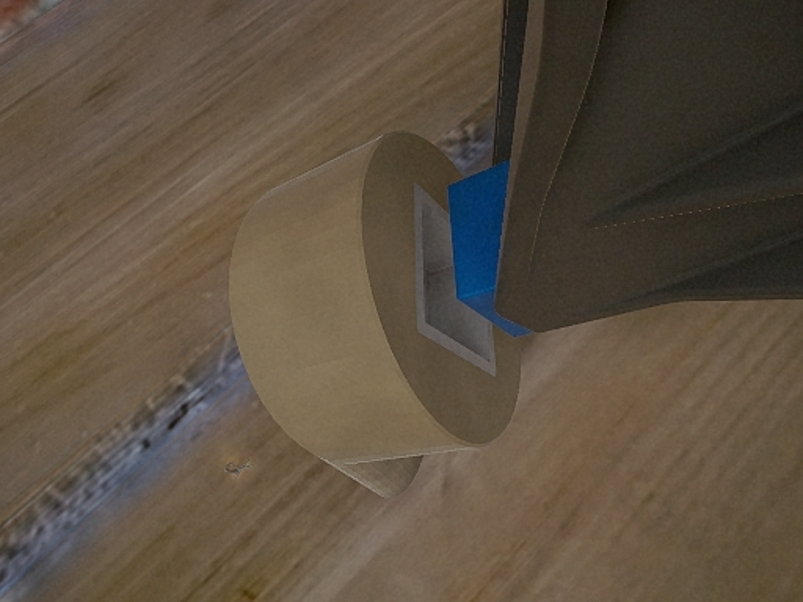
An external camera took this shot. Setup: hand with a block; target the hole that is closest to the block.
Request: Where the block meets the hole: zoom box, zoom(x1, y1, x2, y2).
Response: zoom(280, 100, 600, 420)
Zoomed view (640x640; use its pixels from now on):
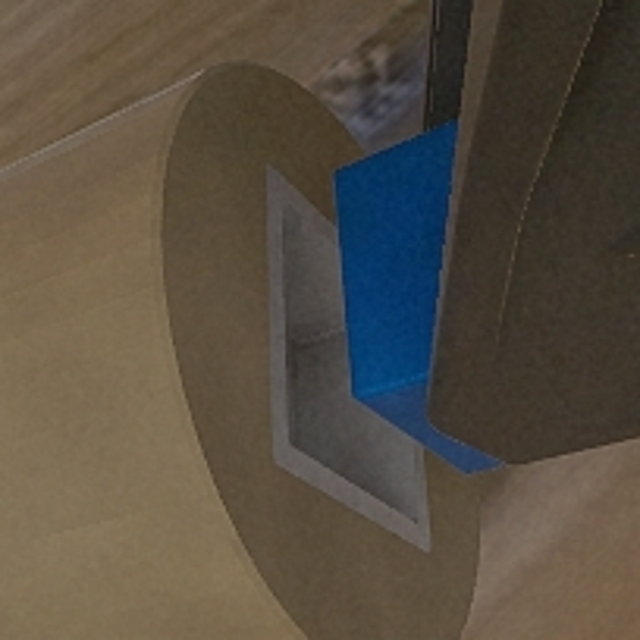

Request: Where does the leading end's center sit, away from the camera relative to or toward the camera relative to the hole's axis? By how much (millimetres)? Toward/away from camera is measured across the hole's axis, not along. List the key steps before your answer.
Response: Leading end at (399, 329), hole at (352, 366)
Gap along the axis ≈ 7.4 mm
Pushed straight in, it lands at (336, 348)
Its miss has a component of 10.4 px toward the camera
Scale that way ≈ 3.86 px/mm
Offset = 10.4 / 3.86 = 2.7 mm
Final answer: Toward, 2.7 mm

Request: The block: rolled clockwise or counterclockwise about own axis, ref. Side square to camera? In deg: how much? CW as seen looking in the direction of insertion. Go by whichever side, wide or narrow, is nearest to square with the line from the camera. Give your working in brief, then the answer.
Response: Across its leading end, its midline runs from (388, 225) to (411, 442)
Square to the camera, that would run from (361, 212) to (437, 445)
So it's rolled about 30° clockwise
Final answer: Clockwise, 30 degrees

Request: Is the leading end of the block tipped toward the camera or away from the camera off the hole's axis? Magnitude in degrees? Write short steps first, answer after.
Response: Leading end at (399, 329)
10 mm back along its center line: (491, 298)
If it were straight, that would be at (491, 300)
The difference has a component of 0.1 px away from the camera
At about 2.96 px/mm, that's 0.1 / 2.96 = 0.0 mm
Its rear end leans asin(0.0 / 10) = 0° that way
Final answer: 0 degrees

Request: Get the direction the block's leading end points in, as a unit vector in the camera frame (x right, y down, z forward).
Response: [-0.83, 0.26, 0.50]

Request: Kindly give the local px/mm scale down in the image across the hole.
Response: 9.3

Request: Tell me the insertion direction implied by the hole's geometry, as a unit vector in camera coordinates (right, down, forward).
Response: [-0.83, 0.25, 0.50]

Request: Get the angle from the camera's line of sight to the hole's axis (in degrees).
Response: 66 degrees

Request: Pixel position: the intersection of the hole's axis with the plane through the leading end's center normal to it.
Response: (415, 348)

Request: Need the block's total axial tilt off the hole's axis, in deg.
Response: 1 degree
